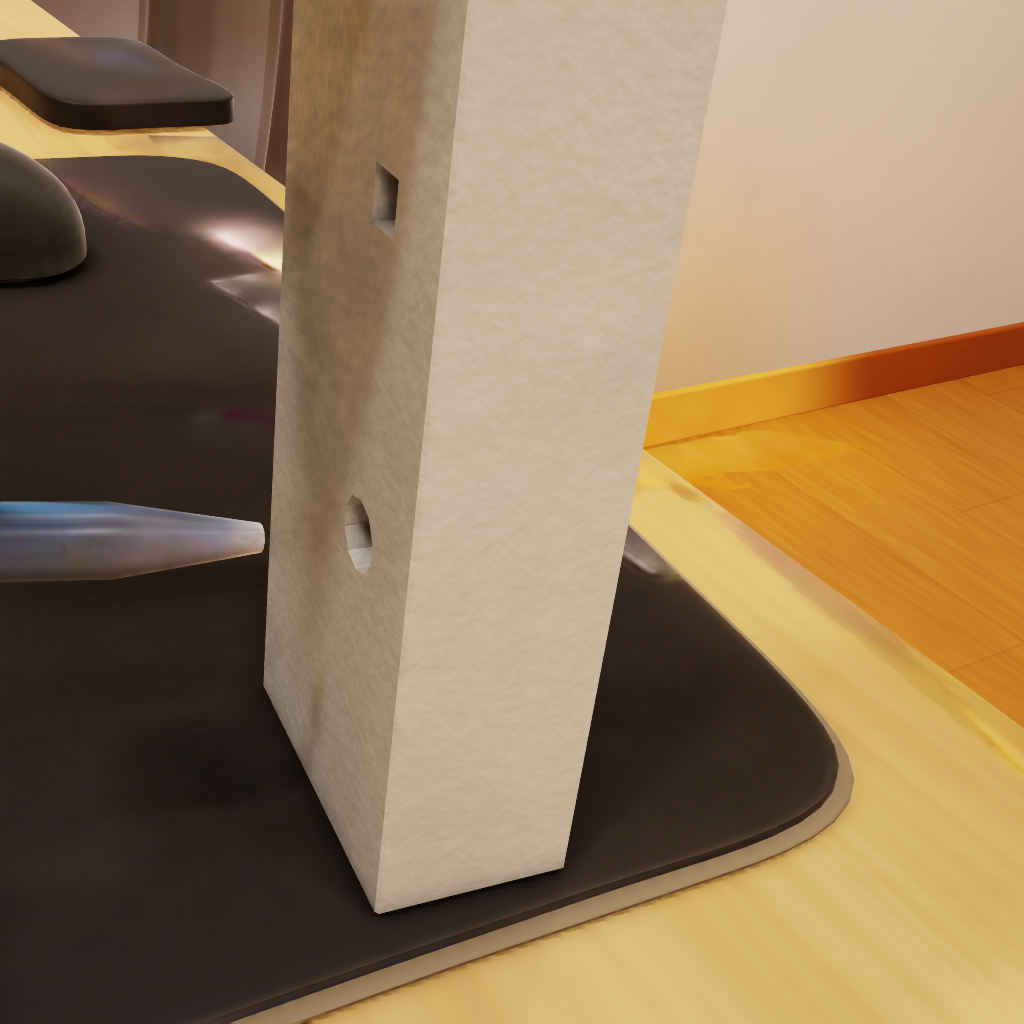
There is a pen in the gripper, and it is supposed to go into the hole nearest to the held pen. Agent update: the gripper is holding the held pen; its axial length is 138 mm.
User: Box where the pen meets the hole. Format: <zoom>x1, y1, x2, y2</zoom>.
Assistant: <zoom>0, 220, 470, 690</zoom>
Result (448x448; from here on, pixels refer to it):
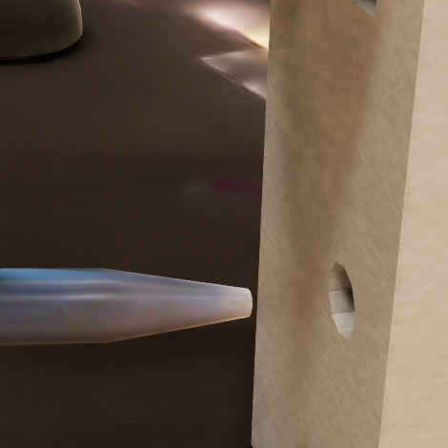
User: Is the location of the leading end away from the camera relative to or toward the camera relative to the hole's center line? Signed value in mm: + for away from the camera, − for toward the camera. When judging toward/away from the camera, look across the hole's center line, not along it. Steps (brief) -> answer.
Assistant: Leading end at (248, 302), hole at (341, 299)
Gap along the axis ≈ 12.8 mm
Pushed straight in, it lands at (334, 292)
Its miss has a component of 5.9 px away from the camera
Scale that way ≈ 2.24 px/mm
Offset = 5.9 / 2.24 = 2.6 mm
Answer: 2.6
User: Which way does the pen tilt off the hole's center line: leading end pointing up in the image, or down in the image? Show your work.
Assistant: Leading end at (248, 302)
20 mm back along its center line: (102, 306)
If it were straight, that would be at (102, 320)
The difference has a component of 14.0 px up in the image
At about 7.47 px/mm, that's 14.0 / 7.47 = 1.9 mm
Its rear end leans asin(1.9 / 20) = 5° that way, so its leading end points down in the image
Answer: Down
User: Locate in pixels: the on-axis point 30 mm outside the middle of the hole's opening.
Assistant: (128, 326)
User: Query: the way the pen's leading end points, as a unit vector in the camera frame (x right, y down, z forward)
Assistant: [0.89, -0.02, 0.45]
